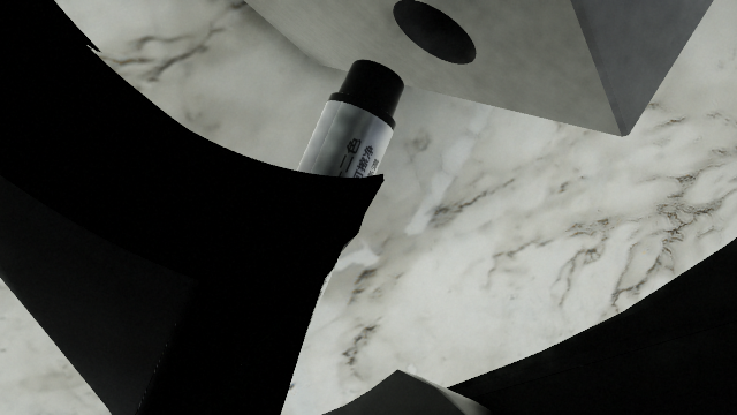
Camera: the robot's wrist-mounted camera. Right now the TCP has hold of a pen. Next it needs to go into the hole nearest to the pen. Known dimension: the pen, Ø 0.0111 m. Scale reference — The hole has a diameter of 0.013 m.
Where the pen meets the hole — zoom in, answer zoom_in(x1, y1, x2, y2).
zoom_in(300, 0, 540, 240)
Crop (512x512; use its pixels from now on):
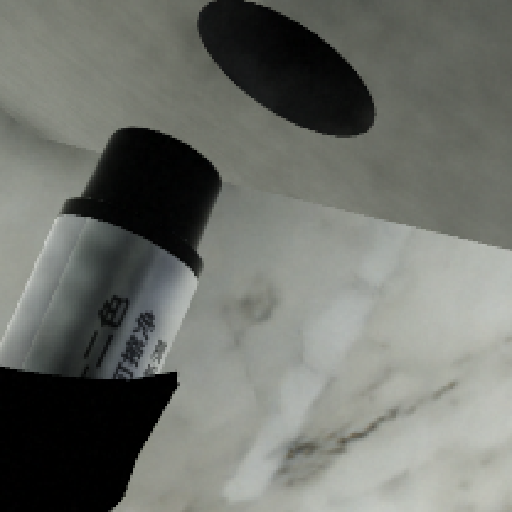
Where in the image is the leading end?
(168, 158)
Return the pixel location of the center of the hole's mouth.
(284, 73)
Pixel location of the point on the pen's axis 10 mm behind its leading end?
(113, 283)
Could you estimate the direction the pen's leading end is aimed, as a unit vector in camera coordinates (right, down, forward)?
[0.39, -0.92, 0.06]
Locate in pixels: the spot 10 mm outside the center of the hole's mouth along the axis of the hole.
(201, 208)
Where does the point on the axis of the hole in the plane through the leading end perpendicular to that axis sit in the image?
(231, 158)
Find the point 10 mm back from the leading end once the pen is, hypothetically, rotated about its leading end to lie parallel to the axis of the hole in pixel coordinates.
(95, 276)
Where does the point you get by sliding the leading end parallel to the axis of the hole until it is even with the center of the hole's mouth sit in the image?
(214, 83)
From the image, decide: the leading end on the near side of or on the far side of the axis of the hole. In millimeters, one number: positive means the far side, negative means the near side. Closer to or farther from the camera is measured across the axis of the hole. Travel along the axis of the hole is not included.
8.1
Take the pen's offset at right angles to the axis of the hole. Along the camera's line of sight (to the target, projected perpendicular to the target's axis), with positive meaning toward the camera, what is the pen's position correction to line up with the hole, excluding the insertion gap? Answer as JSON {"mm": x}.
{"mm": 8.1}
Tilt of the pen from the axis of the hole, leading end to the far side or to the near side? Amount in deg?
5° to the far side
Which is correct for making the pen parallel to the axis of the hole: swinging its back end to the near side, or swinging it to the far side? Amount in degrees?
5° to the far side
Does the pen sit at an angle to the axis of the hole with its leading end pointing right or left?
left
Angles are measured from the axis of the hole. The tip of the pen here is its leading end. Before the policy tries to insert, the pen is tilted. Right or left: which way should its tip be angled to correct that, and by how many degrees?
Right, 8 degrees
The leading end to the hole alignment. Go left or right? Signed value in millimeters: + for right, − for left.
3.7
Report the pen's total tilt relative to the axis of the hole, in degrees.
10
